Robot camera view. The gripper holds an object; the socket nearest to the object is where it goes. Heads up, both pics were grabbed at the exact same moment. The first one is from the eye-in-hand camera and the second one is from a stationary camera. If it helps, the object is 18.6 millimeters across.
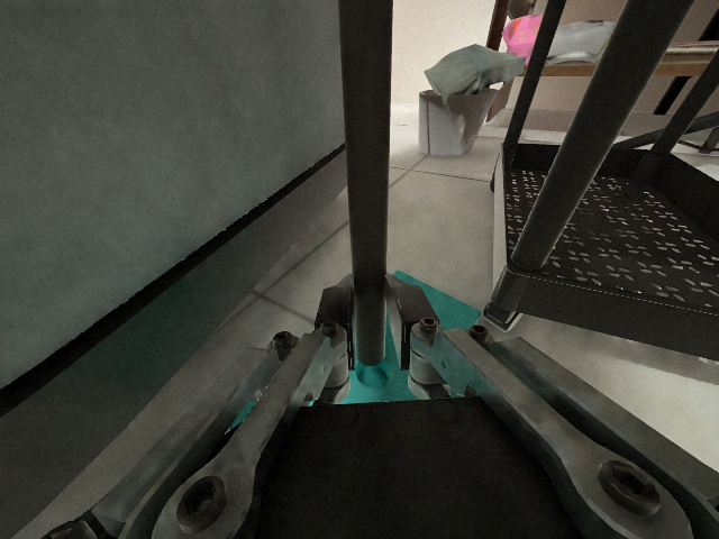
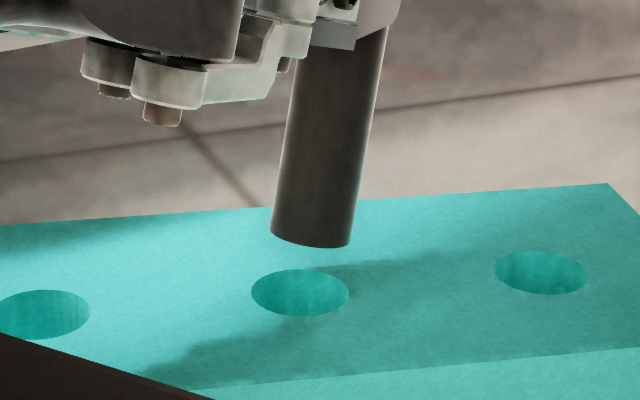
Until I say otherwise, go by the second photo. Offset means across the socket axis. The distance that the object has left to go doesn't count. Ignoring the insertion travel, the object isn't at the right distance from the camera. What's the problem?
It's too far from the camera.
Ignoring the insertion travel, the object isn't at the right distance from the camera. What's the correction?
Bring it closer to the camera.
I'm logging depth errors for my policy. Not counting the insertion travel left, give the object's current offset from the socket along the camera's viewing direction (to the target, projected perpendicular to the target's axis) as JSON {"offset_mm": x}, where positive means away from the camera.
{"offset_mm": 4.1}
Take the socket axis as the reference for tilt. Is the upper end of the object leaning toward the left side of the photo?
No
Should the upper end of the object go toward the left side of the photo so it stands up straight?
Yes
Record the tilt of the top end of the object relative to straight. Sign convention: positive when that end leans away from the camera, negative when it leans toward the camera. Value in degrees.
10°
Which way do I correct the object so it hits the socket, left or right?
left
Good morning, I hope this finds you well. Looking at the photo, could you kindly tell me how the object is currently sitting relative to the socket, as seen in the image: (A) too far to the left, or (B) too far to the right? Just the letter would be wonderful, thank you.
B
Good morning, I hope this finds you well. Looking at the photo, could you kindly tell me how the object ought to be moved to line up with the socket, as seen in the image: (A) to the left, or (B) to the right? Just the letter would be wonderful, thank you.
A
